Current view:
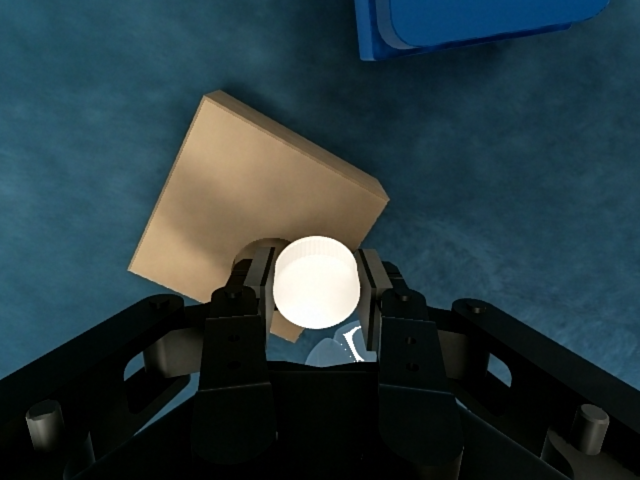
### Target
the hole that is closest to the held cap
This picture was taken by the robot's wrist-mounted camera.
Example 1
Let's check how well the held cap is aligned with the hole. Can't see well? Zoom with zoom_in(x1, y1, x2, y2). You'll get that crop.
zoom_in(180, 120, 490, 430)
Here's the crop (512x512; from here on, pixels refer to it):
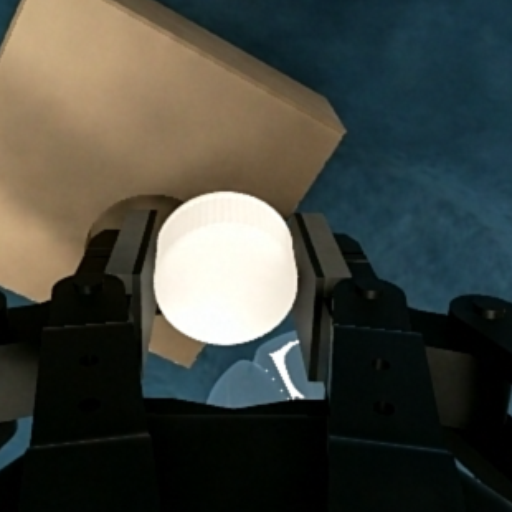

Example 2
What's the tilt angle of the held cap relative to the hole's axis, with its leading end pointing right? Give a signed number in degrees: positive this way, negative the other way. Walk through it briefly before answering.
Leading end at [224, 253]
10 mm back along its center line: [225, 276]
If it were straight, that would be at [225, 275]
The difference has a component of 0.0 px left
At about 4.54 px/mm, that's 0.0 / 4.54 = 0.0 mm
Its tail end leans asin(0.0 / 10) = 0° that way
Answer: 0

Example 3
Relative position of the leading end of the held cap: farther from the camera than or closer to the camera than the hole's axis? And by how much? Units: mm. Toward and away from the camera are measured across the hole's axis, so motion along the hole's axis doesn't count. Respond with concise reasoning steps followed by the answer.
Leading end at [224, 253], hole at [153, 257]
Gap along the axis ≈ 6.3 mm
Pushed straight in, it lands at [223, 240]
Its miss has a component of 19.3 px closer to the camera
Scale that way ≈ 3.65 px/mm
Offset = 19.3 / 3.65 = 5.3 mm
Answer: closer, 5.3 mm
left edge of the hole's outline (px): [84, 254]
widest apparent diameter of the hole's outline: 137 px
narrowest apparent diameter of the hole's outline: 120 px
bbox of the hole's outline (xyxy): [84, 194, 221, 314]
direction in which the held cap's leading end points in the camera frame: [-0.03, -0.44, 0.90]
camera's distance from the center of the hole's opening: 16.6 cm
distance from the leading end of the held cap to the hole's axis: 17.7 mm
